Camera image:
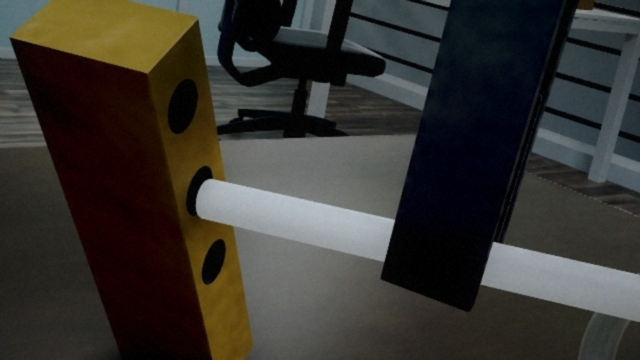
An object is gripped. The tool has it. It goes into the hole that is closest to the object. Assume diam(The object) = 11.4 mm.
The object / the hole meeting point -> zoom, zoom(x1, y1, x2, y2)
zoom(160, 90, 340, 270)
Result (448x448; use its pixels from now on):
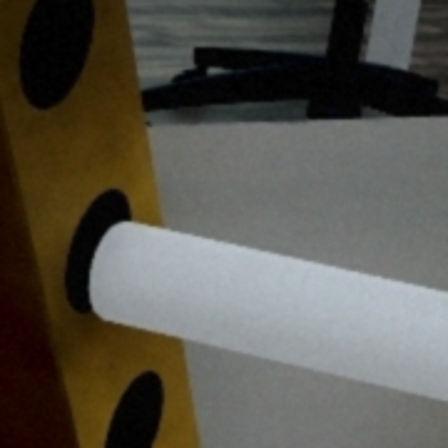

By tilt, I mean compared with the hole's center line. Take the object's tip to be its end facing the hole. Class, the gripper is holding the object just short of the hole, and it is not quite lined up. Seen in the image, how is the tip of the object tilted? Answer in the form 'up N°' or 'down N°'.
down 4°
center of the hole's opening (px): (99,251)
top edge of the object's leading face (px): (123,220)
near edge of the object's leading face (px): (88,262)
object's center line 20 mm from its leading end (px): (270,306)
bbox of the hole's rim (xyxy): [68, 194, 128, 307]
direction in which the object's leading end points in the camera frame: [-0.92, -0.20, 0.34]
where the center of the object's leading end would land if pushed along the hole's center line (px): (96,264)
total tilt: 4 deg
